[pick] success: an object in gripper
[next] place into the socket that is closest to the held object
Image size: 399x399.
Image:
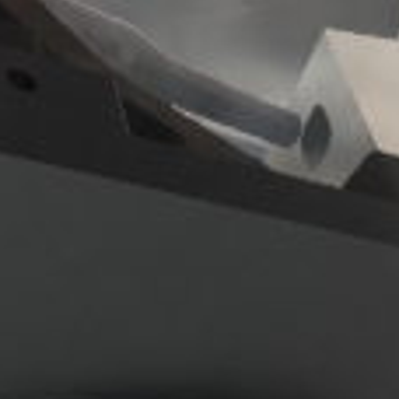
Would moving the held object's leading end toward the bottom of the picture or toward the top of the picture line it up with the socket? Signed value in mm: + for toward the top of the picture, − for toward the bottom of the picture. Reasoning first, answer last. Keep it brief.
Leading end at (296, 133), socket at (315, 137)
Gap along the axis ≈ 4.5 mm
Pushed straight in, it lands at (320, 137)
Its miss has a component of 1.0 px toward the top of the picture
Scale that way ≈ 5.89 px/mm
Offset = 1.0 / 5.89 = 0.2 mm
Answer: -0.2

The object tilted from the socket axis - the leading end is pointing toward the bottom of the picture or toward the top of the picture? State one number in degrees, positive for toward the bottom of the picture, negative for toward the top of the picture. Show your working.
Leading end at (296, 133)
30 mm back along its center line: (139, 68)
If it were straight, that would be at (129, 109)
The difference has a component of 41.4 px toward the top of the picture
At about 6.21 px/mm, that's 41.4 / 6.21 = 6.7 mm
Its back end leans asin(6.7 / 30) = 13° that way, so its leading end points toward the bottom of the picture
Answer: 13

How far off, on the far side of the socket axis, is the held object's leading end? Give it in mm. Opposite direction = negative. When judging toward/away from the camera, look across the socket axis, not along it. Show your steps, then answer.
Leading end at (296, 133), socket at (315, 137)
Gap along the axis ≈ 4.5 mm
Pushed straight in, it lands at (320, 137)
Its miss has a component of 4.2 px nearer to the camera
Scale that way ≈ 2.6 px/mm
Offset = 4.2 / 2.6 = 1.6 mm
Answer: -1.6
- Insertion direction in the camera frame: [0.92, 0.17, 0.35]
